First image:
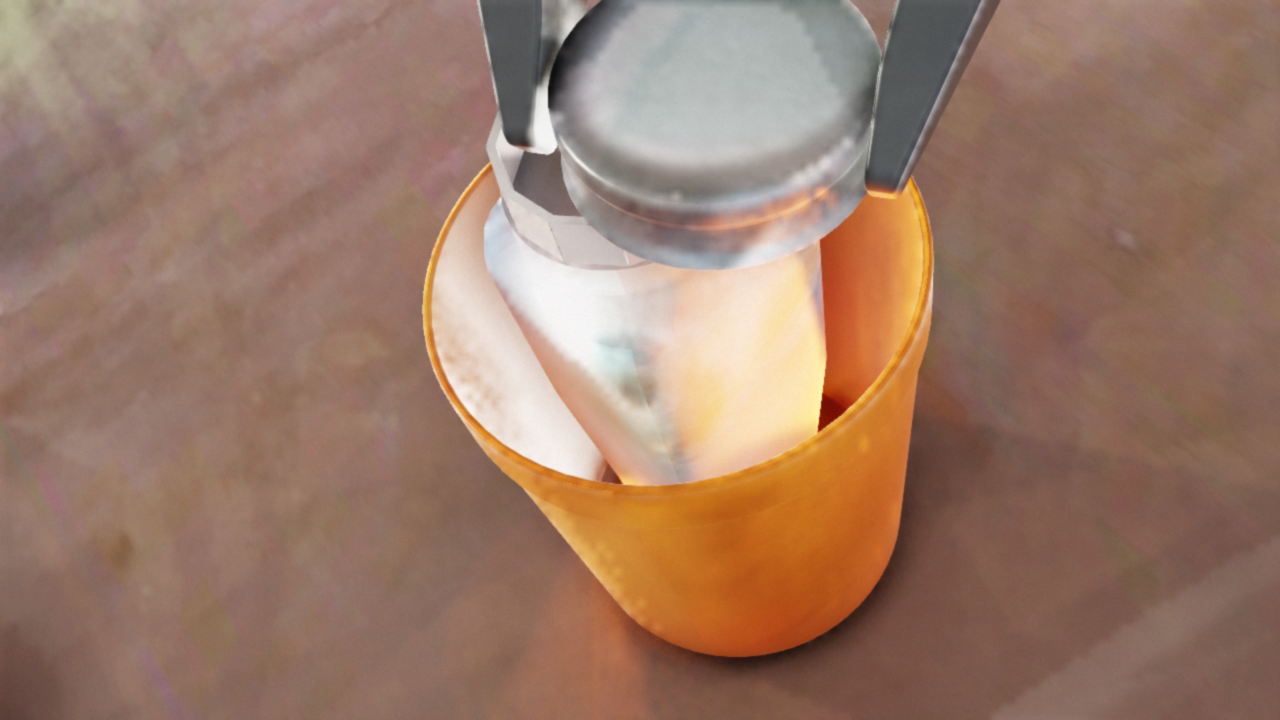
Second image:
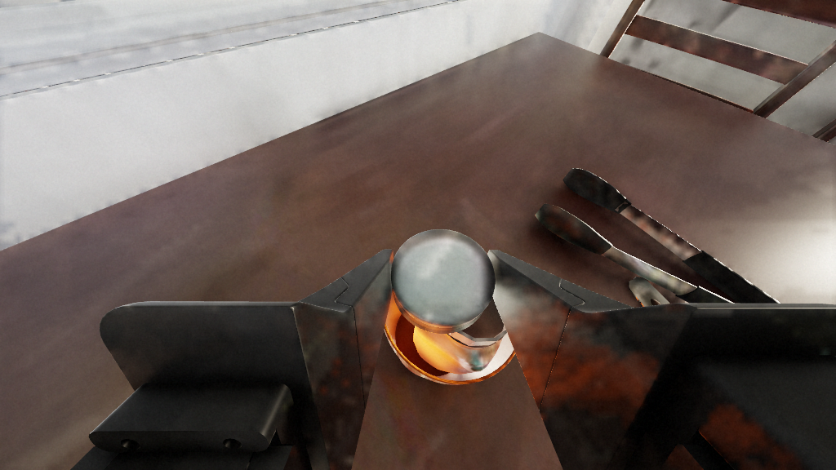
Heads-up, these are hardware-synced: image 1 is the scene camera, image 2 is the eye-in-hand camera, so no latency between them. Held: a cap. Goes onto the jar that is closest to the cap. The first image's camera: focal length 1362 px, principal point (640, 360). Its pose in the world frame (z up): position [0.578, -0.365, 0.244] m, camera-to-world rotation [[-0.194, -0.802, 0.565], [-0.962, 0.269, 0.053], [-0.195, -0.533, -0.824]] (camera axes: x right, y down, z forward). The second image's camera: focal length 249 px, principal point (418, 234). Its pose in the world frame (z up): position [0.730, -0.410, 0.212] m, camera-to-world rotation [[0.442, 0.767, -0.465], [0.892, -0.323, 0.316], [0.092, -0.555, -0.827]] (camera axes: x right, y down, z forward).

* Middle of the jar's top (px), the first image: (611, 125)
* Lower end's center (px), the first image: (720, 141)
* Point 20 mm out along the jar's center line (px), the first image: (578, 18)
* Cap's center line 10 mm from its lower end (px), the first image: (714, 88)
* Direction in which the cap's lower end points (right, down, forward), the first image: [0.13, 0.53, 0.84]
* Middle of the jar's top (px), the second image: (477, 299)
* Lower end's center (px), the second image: (440, 283)
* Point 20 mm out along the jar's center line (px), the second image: (493, 281)
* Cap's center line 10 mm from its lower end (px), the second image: (442, 274)
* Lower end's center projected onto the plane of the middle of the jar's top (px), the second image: (438, 287)
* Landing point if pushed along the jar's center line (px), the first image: (725, 162)

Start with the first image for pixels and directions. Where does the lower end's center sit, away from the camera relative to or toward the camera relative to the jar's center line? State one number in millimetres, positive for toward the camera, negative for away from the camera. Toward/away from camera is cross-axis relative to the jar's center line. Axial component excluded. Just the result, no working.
12

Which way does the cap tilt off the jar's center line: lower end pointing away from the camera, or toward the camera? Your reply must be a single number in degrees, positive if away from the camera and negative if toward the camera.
1

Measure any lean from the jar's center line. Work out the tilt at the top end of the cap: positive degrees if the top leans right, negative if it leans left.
+4°

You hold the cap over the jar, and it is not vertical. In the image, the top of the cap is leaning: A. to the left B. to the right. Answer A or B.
B

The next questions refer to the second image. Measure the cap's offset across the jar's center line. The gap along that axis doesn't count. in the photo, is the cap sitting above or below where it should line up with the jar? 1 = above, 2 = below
1

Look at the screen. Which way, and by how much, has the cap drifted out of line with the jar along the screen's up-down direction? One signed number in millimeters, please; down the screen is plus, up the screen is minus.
-5 mm

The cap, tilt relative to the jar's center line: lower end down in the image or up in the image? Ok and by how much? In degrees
Up, 1 degree
